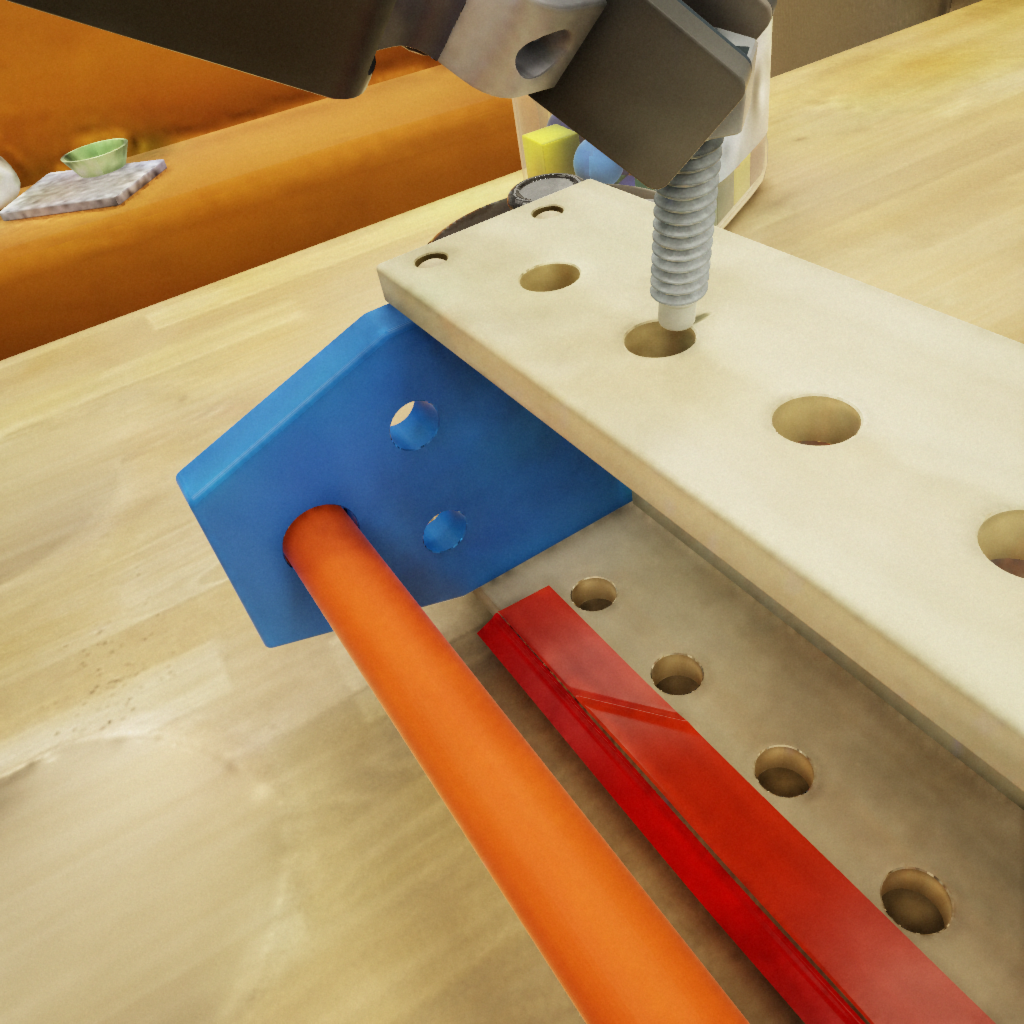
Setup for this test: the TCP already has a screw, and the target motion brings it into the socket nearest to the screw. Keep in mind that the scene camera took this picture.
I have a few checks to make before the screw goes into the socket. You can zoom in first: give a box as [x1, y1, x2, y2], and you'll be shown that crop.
[520, 100, 830, 410]
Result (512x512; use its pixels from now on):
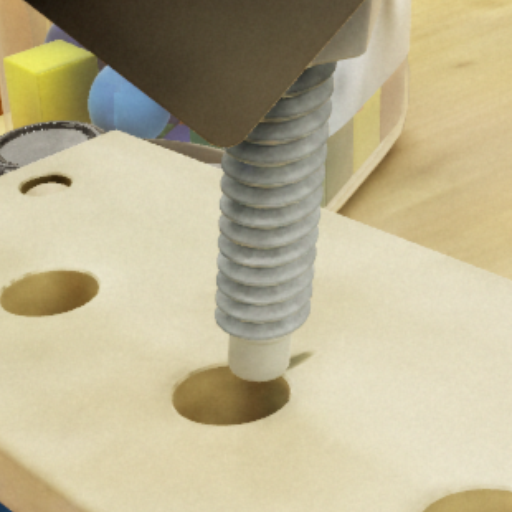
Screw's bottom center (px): (258, 364)
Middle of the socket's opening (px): (230, 392)
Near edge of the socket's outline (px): (231, 424)
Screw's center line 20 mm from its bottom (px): (269, 217)
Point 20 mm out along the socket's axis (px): (222, 238)
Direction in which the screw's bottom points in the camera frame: [0.09, 0.64, 0.76]
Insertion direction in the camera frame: [0.16, 0.74, 0.65]
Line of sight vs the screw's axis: 53 degrees
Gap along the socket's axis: 3 mm
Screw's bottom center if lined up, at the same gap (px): (229, 368)
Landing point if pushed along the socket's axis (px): (258, 389)
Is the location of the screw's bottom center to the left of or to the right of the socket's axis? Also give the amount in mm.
3 mm right
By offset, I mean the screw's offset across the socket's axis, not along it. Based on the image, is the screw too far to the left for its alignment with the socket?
No
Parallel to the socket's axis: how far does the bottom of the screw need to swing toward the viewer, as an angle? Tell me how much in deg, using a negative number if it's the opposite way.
8
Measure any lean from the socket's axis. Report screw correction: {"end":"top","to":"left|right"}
{"end":"top","to":"left"}
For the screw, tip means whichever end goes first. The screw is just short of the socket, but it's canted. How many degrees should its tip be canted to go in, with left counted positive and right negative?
-5°
